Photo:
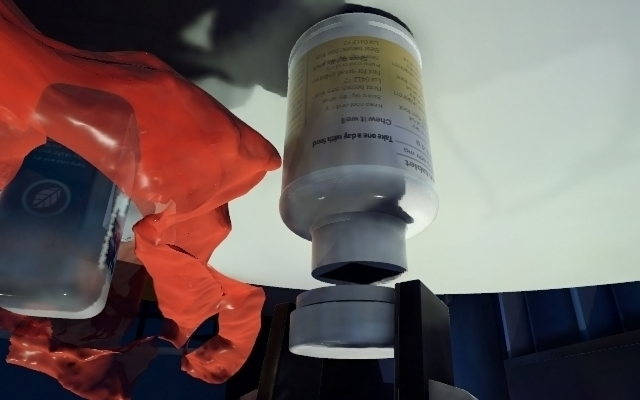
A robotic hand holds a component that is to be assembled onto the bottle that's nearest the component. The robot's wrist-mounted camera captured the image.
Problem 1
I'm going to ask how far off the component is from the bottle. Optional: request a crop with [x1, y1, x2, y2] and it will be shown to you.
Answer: [250, 170, 480, 400]
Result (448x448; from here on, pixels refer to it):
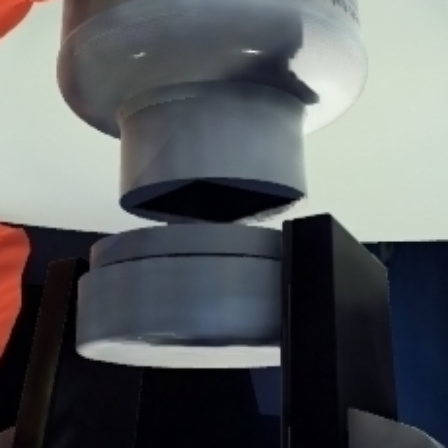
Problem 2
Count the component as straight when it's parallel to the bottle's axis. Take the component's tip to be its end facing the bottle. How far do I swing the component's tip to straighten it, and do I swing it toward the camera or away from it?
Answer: 2°, toward the camera
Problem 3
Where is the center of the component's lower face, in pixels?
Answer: (202, 253)
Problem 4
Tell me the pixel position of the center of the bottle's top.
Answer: (212, 204)
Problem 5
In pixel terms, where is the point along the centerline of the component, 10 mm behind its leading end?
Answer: (203, 317)
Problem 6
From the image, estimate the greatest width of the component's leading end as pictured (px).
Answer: 225 px
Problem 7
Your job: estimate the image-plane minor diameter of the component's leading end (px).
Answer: 53 px
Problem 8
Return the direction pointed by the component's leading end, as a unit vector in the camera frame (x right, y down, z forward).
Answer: [0.01, -0.89, 0.46]
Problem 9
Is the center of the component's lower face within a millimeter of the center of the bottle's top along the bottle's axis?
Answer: No
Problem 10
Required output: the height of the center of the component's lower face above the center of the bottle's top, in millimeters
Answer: 8 mm
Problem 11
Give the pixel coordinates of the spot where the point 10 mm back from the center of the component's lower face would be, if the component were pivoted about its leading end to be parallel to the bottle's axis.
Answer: (203, 317)
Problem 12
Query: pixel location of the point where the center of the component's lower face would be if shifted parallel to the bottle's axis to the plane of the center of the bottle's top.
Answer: (201, 201)
